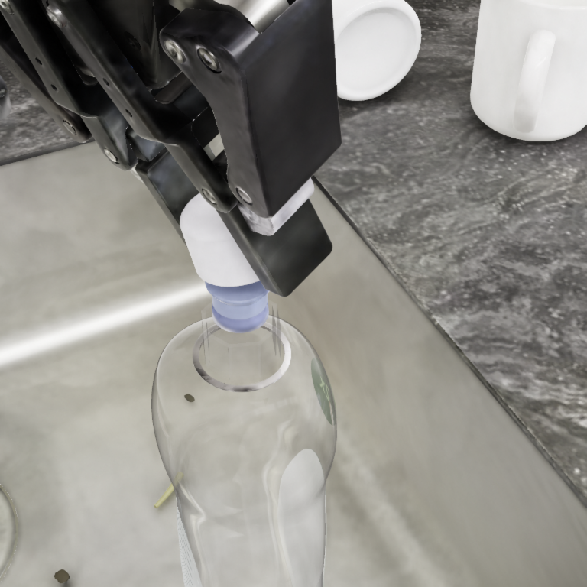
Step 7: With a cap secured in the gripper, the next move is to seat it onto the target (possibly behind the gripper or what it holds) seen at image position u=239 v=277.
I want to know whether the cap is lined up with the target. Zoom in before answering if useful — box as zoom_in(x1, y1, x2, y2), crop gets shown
zoom_in(190, 190, 340, 340)
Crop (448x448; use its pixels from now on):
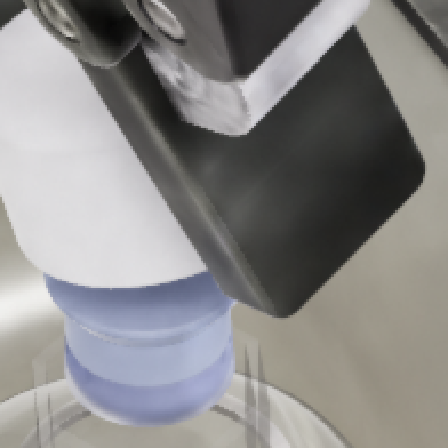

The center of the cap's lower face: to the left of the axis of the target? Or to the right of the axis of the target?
right

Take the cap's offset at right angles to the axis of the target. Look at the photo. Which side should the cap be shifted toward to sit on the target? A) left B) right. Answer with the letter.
A

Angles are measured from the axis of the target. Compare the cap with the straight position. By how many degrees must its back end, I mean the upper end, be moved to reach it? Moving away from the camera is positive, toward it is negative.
-8°

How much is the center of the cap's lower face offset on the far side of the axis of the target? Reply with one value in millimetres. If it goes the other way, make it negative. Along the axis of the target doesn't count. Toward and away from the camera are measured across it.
3.6

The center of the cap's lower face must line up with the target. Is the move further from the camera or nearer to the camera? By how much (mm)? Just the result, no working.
nearer, 3.6 mm

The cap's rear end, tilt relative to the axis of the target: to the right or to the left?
left
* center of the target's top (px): (145, 260)
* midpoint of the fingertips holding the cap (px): (194, 186)
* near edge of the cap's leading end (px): (167, 283)
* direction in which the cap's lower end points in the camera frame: [0.25, 0.77, 0.59]
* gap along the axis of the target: 6.3 mm
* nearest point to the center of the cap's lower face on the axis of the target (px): (144, 214)
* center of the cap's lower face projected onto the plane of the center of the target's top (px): (170, 235)
